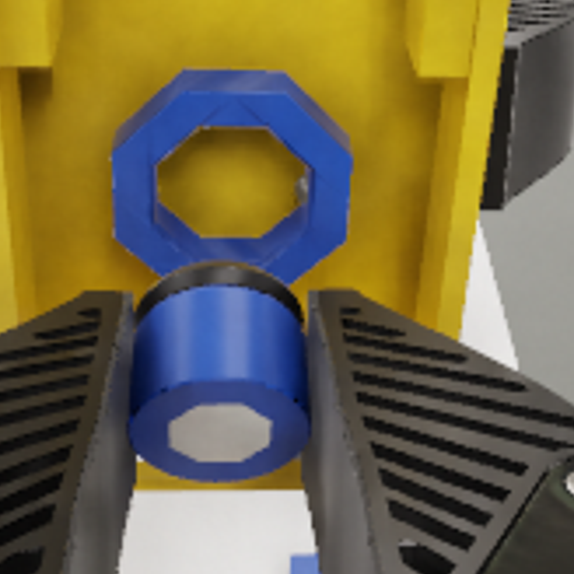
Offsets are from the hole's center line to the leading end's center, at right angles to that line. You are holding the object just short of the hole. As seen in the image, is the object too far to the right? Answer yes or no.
No

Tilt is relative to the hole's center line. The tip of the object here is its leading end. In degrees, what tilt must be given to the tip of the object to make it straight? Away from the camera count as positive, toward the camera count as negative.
+15°

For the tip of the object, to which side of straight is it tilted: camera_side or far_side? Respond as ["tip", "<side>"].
["tip", "camera_side"]
